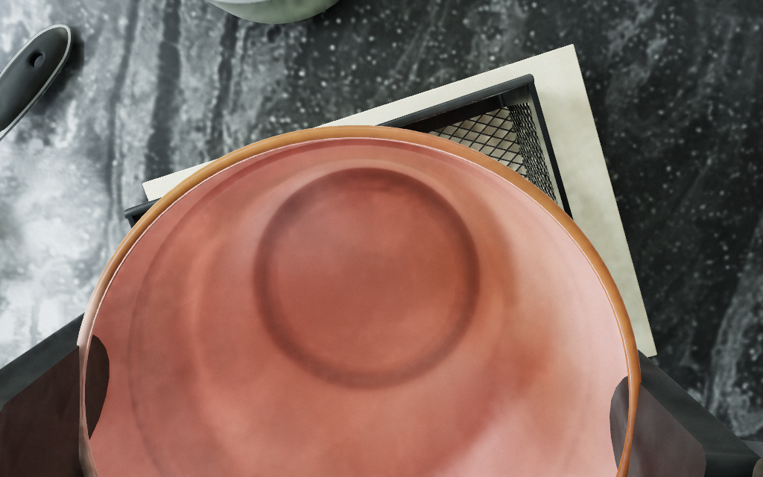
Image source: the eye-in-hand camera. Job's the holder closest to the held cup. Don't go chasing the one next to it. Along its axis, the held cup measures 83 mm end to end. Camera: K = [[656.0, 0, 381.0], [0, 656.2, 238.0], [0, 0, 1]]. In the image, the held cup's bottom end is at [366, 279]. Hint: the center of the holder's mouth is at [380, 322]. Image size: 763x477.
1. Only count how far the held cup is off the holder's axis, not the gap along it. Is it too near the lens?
Yes

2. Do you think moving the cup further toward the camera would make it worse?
Yes

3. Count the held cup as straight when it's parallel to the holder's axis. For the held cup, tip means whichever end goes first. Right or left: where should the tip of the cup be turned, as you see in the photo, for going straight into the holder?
right

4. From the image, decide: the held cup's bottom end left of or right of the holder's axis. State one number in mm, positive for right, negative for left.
-6.5

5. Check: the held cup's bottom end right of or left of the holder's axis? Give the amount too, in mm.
6.5 mm left

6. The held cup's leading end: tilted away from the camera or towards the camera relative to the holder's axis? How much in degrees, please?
3° away

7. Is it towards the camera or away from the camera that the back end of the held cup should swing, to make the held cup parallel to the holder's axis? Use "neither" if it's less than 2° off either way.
away
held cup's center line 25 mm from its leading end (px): [364, 304]
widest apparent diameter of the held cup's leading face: 218 px
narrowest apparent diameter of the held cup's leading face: 212 px
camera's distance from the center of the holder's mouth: 17.5 cm
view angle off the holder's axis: 18°
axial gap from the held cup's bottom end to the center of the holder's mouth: 4.1 mm
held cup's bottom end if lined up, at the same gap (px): [378, 326]
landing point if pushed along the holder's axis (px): [368, 275]
